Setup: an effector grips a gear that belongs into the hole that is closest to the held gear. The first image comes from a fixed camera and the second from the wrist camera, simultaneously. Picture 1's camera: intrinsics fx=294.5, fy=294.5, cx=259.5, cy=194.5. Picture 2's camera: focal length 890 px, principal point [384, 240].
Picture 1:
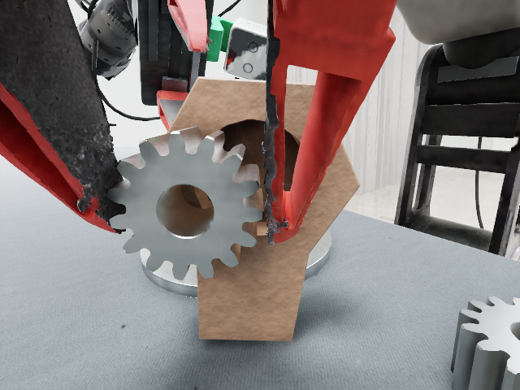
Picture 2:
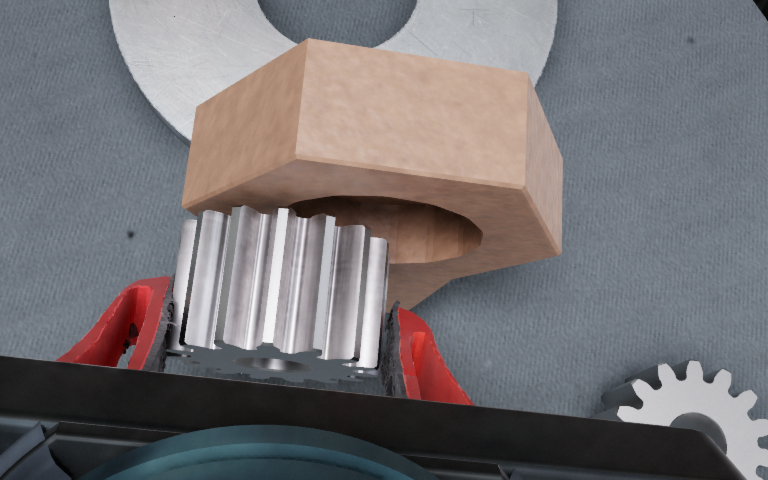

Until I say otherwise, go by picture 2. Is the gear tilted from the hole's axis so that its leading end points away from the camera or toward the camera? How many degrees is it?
0 degrees
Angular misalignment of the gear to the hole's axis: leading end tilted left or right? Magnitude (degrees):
0 degrees
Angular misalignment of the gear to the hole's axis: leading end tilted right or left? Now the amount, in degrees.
0 degrees
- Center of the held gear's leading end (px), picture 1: [202, 188]
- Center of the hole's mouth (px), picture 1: [253, 180]
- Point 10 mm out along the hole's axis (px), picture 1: [253, 187]
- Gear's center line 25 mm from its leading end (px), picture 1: [185, 211]
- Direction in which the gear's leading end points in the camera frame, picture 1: [-0.01, -0.27, 0.96]
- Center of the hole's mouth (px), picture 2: [377, 233]
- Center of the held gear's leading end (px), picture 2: [287, 240]
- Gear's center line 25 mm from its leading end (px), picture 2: [273, 362]
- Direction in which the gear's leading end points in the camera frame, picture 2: [0.08, -0.95, 0.30]
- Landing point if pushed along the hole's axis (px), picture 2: [289, 226]
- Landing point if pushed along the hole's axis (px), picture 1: [203, 186]
